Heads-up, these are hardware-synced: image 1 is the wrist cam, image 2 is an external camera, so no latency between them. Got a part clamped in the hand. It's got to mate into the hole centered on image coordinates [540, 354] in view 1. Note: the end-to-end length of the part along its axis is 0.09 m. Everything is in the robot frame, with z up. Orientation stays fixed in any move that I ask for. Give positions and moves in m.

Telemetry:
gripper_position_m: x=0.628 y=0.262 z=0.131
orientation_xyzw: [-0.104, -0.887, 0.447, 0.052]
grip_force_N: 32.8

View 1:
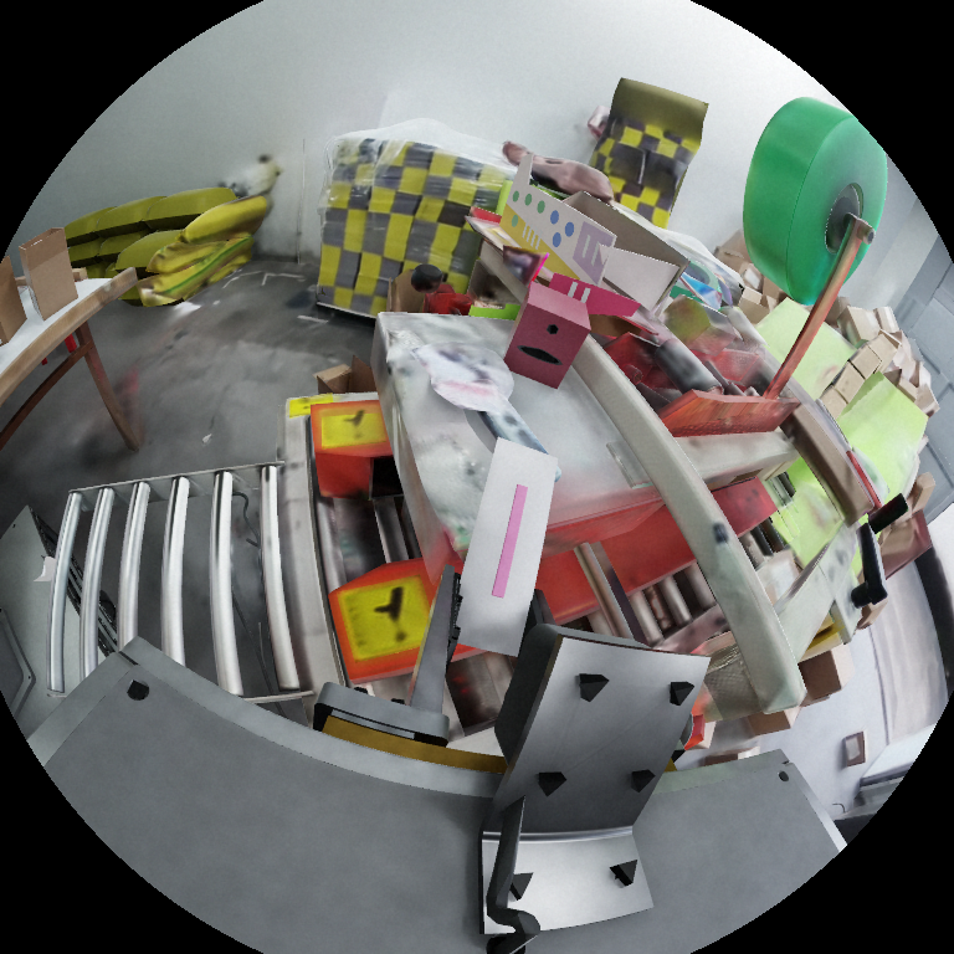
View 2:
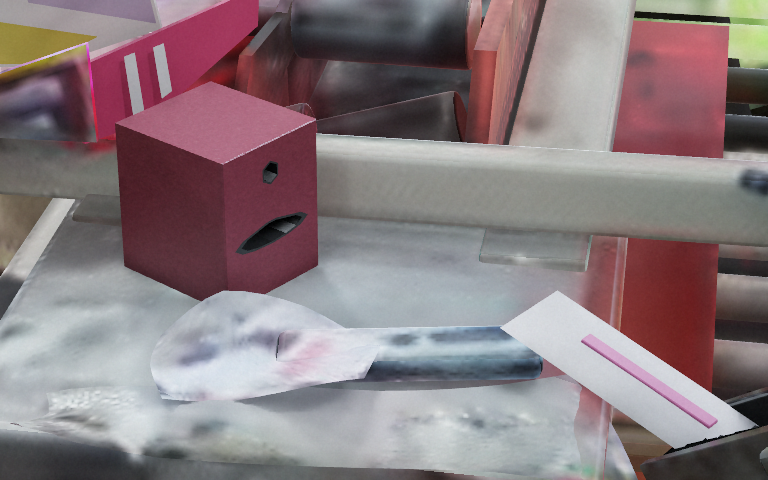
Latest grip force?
32.8 N

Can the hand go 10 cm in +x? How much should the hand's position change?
x=0.100 y=0.000 z=0.000
